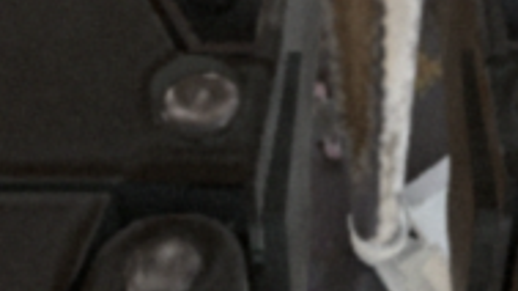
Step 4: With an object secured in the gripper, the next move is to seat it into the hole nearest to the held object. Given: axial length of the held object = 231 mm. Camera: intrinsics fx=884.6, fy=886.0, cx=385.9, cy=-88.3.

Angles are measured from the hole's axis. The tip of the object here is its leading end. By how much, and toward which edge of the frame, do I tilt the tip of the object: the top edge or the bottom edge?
3.3° toward the top edge
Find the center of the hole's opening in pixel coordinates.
(380, 218)
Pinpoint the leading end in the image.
(375, 219)
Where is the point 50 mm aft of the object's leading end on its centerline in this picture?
(374, 183)
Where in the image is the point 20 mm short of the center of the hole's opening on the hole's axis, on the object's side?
(381, 210)
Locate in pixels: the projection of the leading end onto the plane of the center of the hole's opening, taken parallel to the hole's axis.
(375, 219)
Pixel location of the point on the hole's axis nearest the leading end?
(380, 217)
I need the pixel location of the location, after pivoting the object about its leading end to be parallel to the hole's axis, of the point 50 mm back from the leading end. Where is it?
(376, 194)
